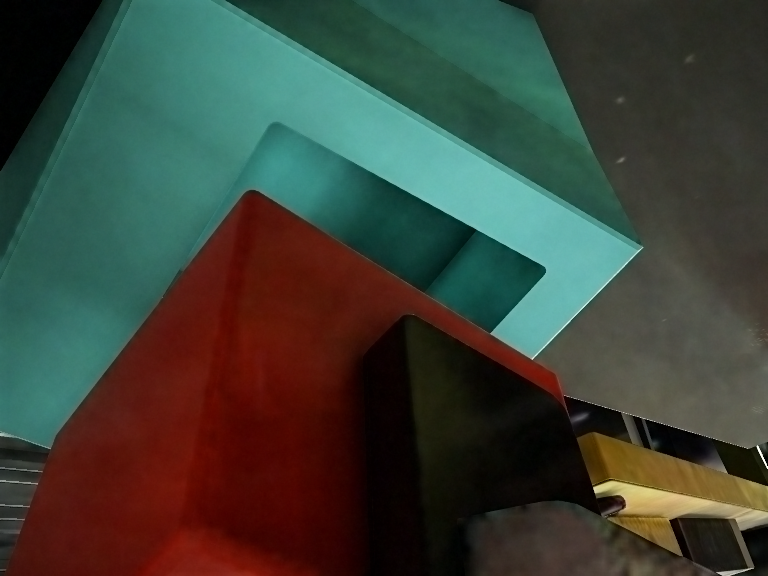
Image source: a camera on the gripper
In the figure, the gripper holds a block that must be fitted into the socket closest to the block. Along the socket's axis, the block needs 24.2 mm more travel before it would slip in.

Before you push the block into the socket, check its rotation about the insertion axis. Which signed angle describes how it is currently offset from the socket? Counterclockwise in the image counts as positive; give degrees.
-5°
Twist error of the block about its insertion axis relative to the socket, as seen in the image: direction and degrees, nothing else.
clockwise 5°
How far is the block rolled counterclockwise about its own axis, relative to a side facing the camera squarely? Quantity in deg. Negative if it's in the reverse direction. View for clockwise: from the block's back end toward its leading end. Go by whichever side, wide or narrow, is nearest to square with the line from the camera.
-33
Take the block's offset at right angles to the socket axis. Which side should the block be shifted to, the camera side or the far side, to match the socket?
The far side, 5 mm.
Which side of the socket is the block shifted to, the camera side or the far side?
The camera side, 5 mm.
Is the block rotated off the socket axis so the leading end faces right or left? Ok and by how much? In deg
Right, 1°
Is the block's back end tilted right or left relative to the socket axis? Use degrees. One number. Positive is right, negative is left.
-1
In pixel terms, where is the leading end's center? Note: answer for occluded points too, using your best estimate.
[303, 403]
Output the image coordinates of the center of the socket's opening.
[333, 313]
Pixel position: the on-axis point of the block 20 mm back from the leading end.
[296, 534]
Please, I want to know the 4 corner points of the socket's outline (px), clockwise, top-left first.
[272, 118], [549, 269], [377, 455], [126, 355]
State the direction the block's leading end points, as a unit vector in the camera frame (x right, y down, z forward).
[-0.04, -0.60, 0.80]
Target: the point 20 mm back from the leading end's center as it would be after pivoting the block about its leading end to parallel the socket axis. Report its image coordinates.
[299, 535]
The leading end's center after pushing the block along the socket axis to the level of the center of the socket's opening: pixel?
[307, 289]
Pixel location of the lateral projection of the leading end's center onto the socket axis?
[334, 429]
